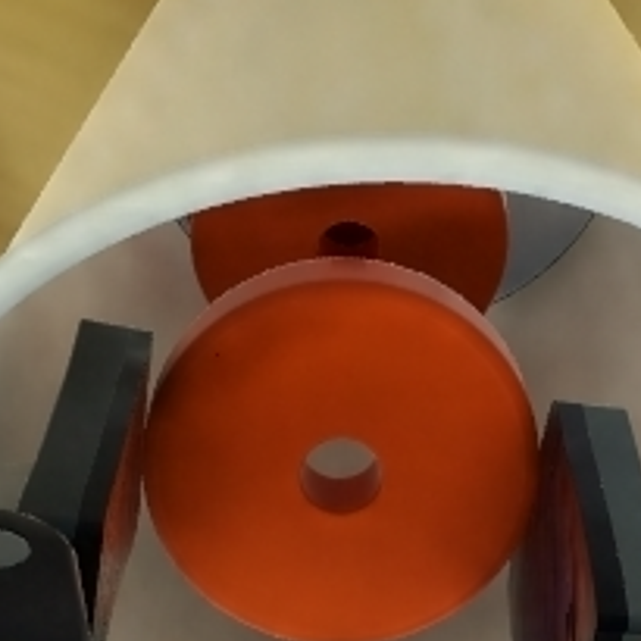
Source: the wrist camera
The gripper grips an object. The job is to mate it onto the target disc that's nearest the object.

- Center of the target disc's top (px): [349, 253]
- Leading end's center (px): [339, 436]
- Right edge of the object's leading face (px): [529, 437]
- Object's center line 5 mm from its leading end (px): [340, 456]
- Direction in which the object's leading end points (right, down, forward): [0.00, -0.41, 0.91]
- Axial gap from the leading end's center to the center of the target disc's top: 40.2 mm
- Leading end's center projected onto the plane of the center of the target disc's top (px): [342, 238]
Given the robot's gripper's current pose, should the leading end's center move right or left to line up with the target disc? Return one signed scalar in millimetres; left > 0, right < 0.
-0.8
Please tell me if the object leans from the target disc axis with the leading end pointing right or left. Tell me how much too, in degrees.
Left, 1.3°
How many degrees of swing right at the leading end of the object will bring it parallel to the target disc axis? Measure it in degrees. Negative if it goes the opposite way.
+1.3
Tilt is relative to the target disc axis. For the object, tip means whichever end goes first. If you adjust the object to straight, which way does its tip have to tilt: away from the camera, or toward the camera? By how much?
Toward the camera, 12.2 degrees
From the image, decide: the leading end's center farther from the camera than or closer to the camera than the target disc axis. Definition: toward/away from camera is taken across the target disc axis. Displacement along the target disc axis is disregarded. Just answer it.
Closer
